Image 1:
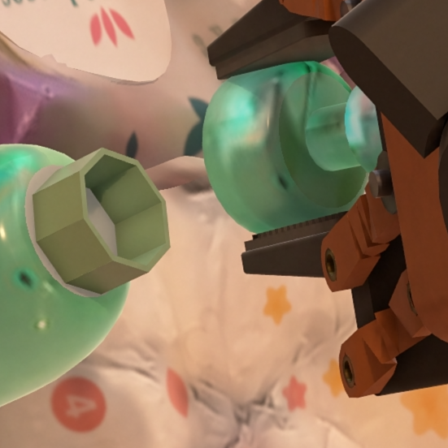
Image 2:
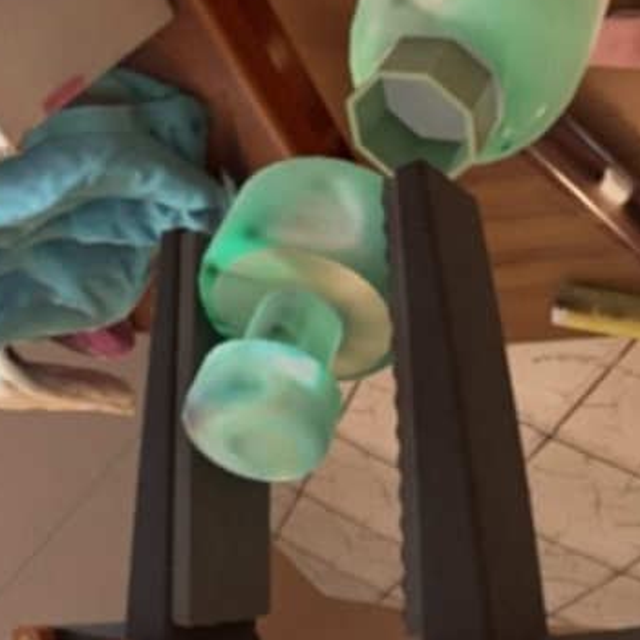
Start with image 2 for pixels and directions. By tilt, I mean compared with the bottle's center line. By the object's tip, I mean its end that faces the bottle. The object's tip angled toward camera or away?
away
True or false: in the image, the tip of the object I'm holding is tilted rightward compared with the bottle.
False
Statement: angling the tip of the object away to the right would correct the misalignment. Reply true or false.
true
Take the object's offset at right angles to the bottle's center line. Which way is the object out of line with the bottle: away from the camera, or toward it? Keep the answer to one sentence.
It is out of line toward the camera.
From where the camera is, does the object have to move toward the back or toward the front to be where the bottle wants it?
back
